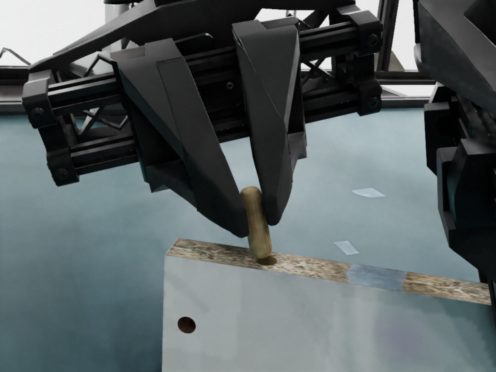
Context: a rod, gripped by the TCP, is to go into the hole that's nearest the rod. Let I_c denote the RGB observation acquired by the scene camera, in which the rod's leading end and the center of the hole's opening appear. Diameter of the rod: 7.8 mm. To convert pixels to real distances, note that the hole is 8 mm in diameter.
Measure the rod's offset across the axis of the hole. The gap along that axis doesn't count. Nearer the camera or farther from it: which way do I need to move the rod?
Farther from it.
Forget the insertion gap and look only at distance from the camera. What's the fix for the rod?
Move it away from the camera.
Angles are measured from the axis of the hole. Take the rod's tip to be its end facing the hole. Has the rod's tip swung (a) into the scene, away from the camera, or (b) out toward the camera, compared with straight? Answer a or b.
a
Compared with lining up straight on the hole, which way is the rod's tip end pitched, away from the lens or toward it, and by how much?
Away from the lens, 3°
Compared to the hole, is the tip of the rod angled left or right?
Right.
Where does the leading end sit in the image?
(262, 254)
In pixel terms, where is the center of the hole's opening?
(265, 260)
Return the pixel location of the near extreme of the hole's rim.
(265, 265)
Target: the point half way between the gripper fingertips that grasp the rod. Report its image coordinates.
(252, 199)
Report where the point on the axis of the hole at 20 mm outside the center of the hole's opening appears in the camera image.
(270, 208)
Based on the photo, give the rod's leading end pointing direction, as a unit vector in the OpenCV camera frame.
[0.18, 0.91, 0.37]
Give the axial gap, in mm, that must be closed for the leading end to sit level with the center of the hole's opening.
3.2 mm
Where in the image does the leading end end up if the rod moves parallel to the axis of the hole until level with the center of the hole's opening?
(261, 262)
